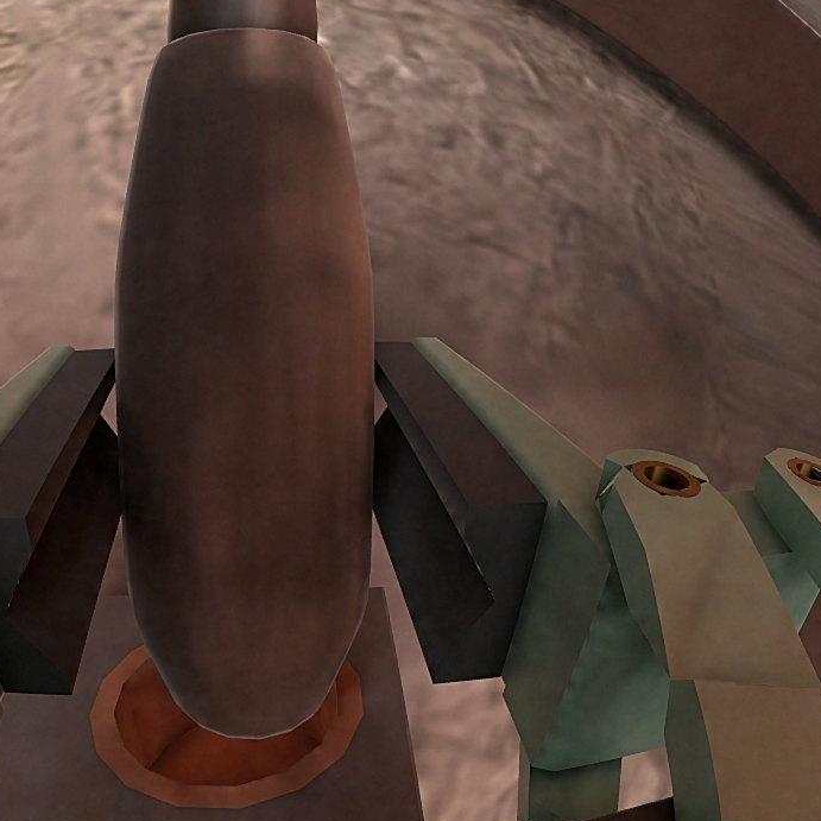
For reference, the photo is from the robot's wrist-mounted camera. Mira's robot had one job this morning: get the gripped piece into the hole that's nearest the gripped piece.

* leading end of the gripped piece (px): (250, 688)
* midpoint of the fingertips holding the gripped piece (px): (244, 407)
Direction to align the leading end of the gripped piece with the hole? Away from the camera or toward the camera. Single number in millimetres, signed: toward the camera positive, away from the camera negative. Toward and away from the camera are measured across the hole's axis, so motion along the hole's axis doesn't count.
-0.9
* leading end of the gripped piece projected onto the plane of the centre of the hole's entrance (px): (251, 699)
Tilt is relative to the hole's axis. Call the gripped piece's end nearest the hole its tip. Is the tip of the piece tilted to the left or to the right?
The tip is tilted to the left.
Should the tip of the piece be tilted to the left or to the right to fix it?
The tip should be tilted to the right.
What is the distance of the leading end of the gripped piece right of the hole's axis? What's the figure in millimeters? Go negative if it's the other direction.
5.0
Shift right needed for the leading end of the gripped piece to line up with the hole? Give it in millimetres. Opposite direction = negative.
-5.0
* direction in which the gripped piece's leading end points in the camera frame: [0.00, 0.90, 0.43]
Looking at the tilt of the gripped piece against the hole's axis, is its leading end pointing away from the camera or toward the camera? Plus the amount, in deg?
away, 1.3°
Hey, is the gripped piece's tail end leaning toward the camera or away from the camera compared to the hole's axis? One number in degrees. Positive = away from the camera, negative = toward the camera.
-1.3
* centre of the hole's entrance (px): (224, 699)
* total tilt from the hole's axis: 4.6°
